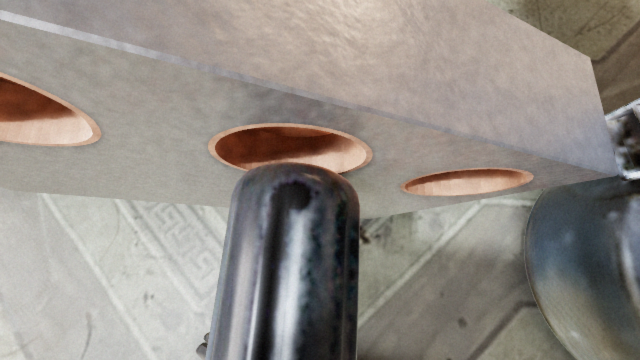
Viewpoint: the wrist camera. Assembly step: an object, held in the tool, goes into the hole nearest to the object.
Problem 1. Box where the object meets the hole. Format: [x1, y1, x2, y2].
[130, 20, 470, 360]
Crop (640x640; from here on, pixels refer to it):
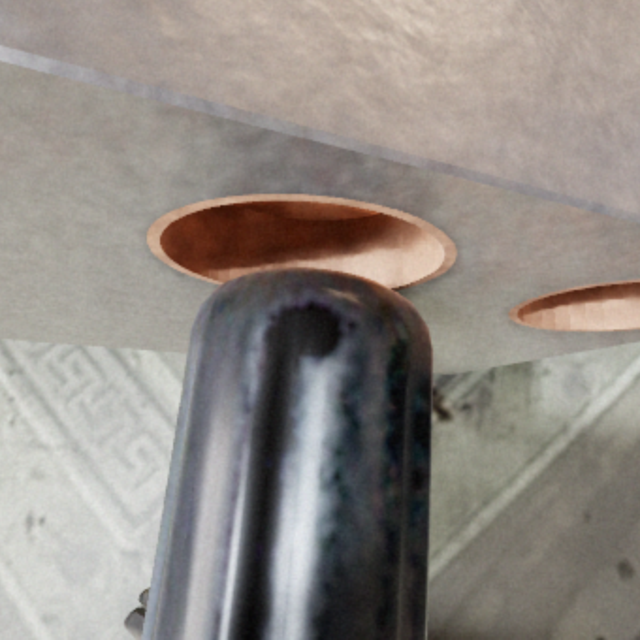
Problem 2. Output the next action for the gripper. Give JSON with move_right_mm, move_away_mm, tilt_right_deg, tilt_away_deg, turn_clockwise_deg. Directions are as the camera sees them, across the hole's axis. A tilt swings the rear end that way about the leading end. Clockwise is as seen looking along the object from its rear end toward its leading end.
{"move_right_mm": -1.7, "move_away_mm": -8.8, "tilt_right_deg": 4, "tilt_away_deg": 2, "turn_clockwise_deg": 0}
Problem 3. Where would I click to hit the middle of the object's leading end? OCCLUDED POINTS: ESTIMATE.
(319, 291)
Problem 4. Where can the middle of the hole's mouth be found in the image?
(305, 259)
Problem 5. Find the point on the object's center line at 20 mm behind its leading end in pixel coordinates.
(301, 457)
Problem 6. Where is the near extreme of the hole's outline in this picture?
(305, 200)
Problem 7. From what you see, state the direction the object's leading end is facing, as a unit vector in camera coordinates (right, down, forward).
[0.08, -0.95, 0.29]
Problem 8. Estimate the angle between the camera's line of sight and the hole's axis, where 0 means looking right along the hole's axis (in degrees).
71
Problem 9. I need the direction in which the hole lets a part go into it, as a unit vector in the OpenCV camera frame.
[0.02, -0.97, 0.25]
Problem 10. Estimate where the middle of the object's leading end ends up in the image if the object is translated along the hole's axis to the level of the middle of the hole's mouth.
(319, 282)
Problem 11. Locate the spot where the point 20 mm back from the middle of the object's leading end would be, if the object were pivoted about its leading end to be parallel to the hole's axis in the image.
(312, 458)
